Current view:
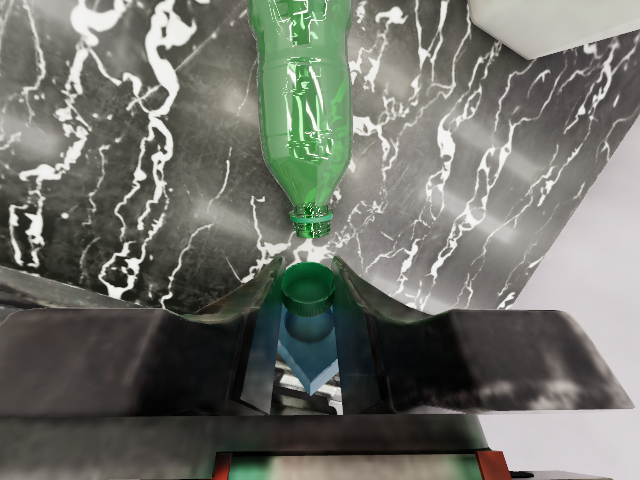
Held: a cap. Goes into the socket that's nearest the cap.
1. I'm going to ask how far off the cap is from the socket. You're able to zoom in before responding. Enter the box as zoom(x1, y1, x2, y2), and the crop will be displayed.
zoom(230, 250, 390, 410)
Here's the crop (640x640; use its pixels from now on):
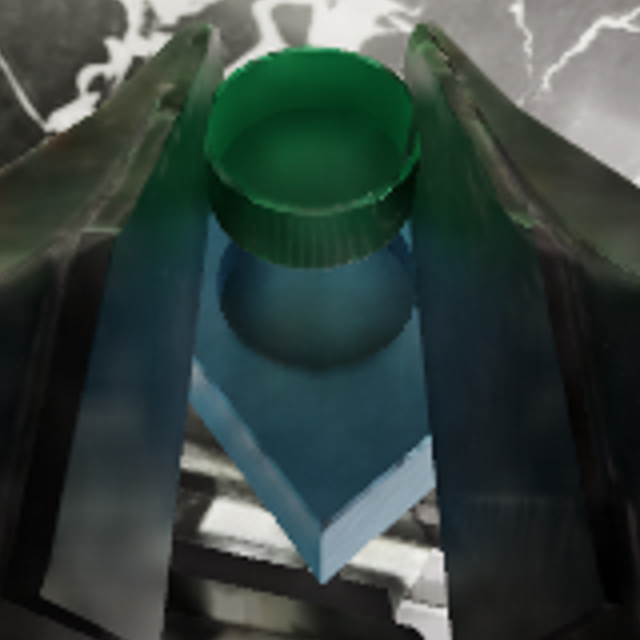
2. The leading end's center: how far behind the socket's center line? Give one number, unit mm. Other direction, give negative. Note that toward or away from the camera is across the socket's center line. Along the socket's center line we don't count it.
-9.4
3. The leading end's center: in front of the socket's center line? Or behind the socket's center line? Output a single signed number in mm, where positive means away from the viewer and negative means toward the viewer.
-9.4
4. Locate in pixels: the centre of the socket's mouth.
x=318, y=277
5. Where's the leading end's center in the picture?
x=312, y=184
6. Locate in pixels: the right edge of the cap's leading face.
x=416, y=183
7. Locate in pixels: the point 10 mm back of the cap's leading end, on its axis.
x=313, y=137
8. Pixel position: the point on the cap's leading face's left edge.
x=207, y=184
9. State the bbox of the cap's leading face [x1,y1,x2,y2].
[207, 106, 416, 275]
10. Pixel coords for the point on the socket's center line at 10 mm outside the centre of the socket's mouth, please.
x=318, y=240
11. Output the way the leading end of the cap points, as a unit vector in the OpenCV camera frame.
[-0.04, 0.78, 0.63]
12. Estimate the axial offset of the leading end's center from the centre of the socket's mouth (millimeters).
35.0 mm
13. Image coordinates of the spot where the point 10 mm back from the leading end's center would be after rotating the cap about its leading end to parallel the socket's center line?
x=312, y=135
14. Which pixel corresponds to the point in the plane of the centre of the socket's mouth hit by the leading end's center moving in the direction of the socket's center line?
x=313, y=326
